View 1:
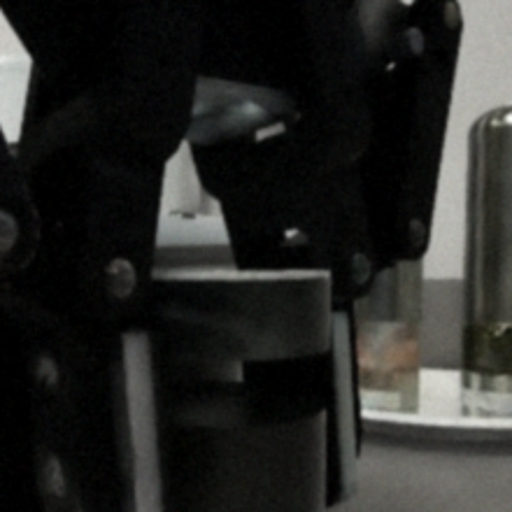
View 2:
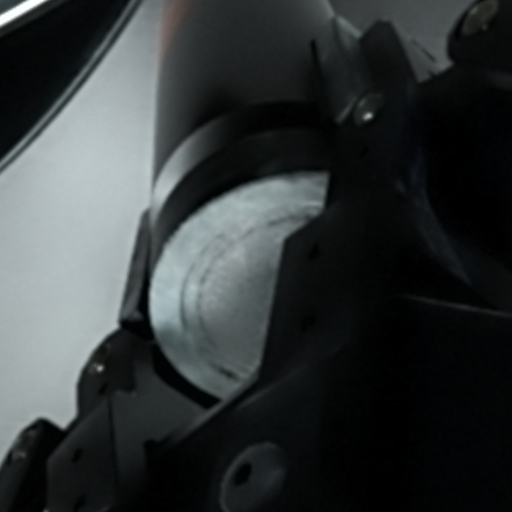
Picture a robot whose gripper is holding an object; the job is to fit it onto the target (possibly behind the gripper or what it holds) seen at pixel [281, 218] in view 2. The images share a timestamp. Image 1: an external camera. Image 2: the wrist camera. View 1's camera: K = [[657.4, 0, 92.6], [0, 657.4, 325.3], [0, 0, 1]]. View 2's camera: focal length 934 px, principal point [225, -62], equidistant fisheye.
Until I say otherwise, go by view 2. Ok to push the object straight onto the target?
Yes. It's lined up and straight, so slide it straight on.
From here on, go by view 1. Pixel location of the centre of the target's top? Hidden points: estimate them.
[207, 399]
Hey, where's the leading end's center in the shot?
[208, 344]
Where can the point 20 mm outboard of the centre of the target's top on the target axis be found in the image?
[207, 286]
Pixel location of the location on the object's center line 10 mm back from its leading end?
[208, 288]
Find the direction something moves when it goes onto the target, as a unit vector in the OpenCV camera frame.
[0.01, 1.00, 0.08]
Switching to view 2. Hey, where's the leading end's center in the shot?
[289, 250]
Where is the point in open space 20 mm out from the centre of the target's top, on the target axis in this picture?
[296, 295]
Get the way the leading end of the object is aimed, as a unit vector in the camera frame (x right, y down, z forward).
[-0.05, -0.27, 0.96]
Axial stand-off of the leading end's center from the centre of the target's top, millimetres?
10 mm
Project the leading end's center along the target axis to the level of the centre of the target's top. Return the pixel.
[282, 215]
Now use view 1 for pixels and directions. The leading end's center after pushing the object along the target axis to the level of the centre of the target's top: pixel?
[208, 398]
